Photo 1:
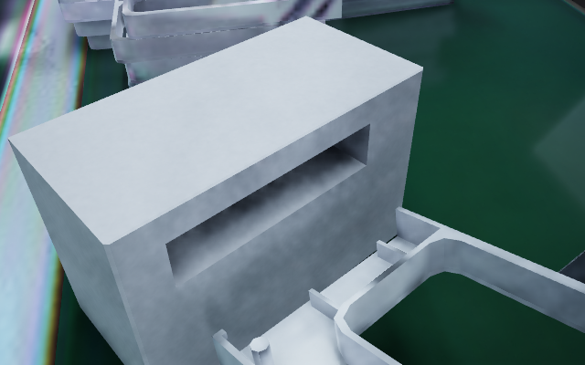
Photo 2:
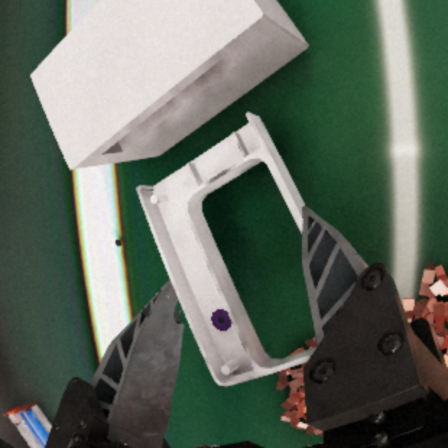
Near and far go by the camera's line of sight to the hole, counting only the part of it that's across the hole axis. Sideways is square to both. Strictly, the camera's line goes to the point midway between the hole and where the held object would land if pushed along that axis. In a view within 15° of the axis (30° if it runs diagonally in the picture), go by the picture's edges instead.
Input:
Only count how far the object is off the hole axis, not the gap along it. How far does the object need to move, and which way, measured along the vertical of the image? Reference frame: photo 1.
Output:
10.6 mm toward the top
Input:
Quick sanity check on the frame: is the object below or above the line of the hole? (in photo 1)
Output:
Below
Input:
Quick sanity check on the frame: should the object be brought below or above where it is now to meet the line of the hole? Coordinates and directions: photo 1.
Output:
Above
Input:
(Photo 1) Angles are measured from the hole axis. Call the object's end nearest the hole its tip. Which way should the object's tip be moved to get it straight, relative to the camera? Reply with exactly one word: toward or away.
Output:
toward
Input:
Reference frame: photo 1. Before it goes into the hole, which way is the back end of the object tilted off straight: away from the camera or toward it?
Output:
The back end is tilted 11° toward the camera.
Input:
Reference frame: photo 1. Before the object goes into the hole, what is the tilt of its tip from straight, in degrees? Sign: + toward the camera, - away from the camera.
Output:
-11°
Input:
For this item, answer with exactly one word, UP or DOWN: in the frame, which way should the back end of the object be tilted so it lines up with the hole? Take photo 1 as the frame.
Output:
DOWN
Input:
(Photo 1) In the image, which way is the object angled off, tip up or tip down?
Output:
Tip down
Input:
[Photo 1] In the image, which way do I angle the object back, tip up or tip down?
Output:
Tip up
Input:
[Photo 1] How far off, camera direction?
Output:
7.9 mm too far from the camera.
